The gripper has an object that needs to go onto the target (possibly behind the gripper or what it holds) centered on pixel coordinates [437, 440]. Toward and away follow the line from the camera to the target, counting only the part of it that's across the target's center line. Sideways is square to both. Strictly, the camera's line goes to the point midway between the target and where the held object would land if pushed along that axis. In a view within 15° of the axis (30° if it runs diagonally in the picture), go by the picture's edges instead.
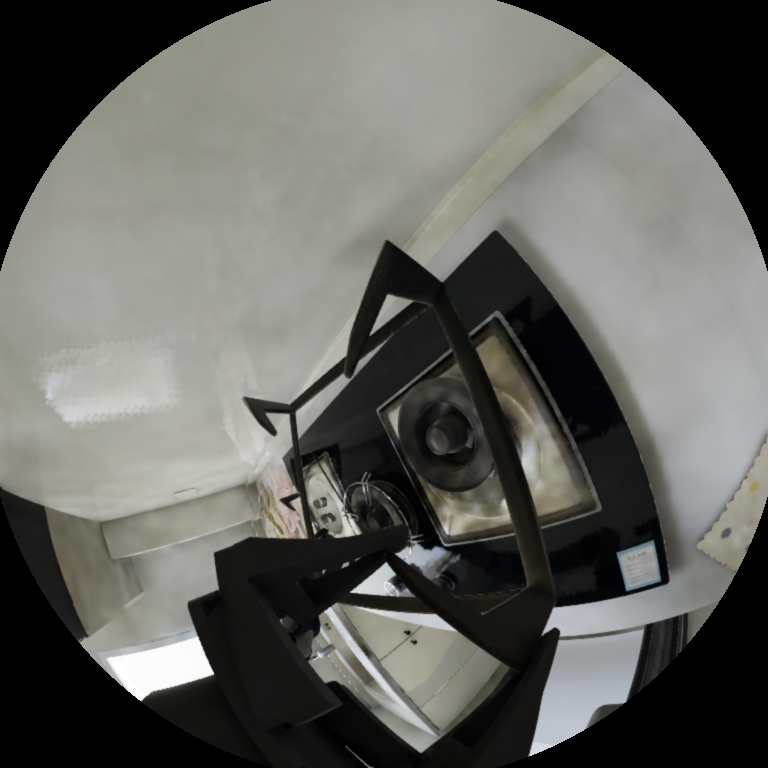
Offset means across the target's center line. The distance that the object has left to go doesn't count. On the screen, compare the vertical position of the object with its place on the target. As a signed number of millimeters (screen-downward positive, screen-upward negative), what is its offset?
+2.9 mm

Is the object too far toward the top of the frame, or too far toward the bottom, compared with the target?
Too far toward the bottom

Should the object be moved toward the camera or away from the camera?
away from the camera

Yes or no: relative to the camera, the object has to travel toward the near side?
No

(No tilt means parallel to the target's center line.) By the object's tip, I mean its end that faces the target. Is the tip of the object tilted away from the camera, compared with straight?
Yes

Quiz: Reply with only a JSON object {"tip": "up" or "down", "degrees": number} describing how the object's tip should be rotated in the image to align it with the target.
{"tip": "up", "degrees": 15}

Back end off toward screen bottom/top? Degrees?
Toward screen top, 15°
